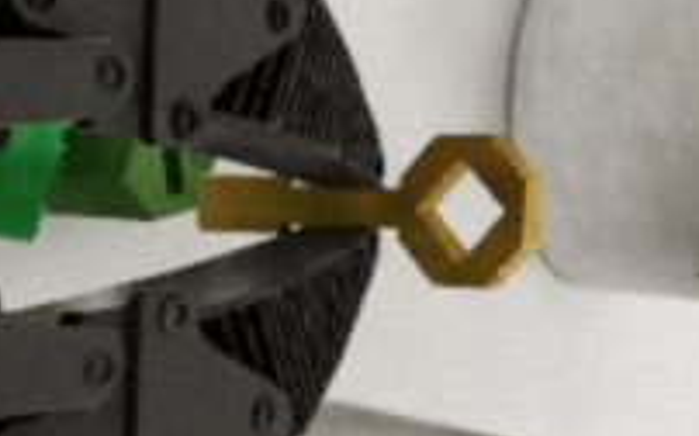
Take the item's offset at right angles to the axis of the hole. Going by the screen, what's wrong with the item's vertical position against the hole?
It's low
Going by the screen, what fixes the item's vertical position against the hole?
Bring it higher
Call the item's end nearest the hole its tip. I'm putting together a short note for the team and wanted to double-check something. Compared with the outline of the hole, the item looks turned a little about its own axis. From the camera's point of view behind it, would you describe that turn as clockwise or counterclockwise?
Clockwise
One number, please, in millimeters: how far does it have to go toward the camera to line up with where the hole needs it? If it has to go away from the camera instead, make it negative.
-2.8 mm
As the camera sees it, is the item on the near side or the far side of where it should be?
the near side
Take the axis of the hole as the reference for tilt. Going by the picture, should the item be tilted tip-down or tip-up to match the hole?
tip-up
